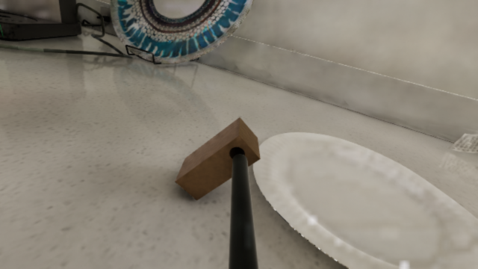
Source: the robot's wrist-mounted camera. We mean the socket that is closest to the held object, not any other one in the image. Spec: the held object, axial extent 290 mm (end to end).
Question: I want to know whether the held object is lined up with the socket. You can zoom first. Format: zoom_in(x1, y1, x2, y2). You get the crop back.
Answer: zoom_in(190, 120, 290, 220)
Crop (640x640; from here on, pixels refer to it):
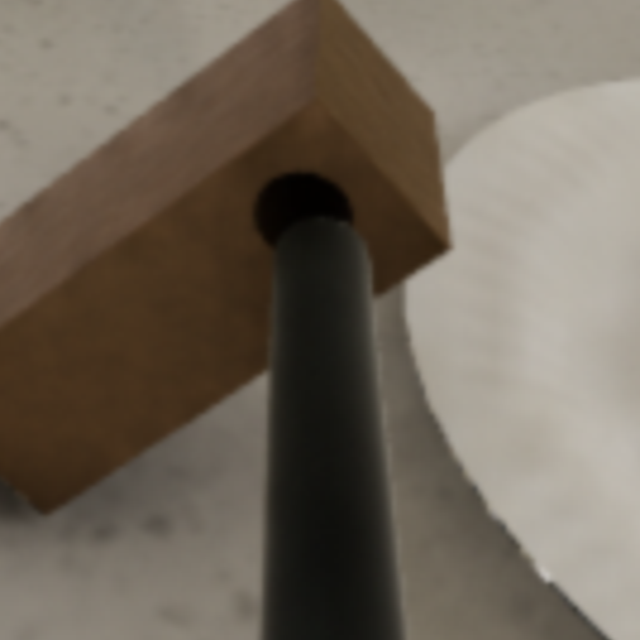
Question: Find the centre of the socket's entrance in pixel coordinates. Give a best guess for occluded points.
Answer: (303, 215)
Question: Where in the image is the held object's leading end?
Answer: (321, 259)
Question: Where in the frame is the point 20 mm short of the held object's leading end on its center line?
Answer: (322, 361)
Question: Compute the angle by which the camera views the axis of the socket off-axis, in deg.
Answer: 32
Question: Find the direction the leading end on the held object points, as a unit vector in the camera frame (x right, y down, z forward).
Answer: [0.00, -0.34, 0.94]
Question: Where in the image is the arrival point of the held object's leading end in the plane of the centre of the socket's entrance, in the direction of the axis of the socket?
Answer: (322, 210)
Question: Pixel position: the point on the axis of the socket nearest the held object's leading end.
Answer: (301, 264)
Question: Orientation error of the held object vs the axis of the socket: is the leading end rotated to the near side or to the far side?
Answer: Far side
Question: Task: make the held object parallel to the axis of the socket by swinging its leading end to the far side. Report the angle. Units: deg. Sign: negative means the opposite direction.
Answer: -7
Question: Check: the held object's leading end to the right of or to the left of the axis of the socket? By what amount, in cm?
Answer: 0.2 cm right
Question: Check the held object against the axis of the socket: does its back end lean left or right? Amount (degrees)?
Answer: 1° right
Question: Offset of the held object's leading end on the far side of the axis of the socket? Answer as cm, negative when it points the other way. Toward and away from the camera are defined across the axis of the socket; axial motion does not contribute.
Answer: -0.1
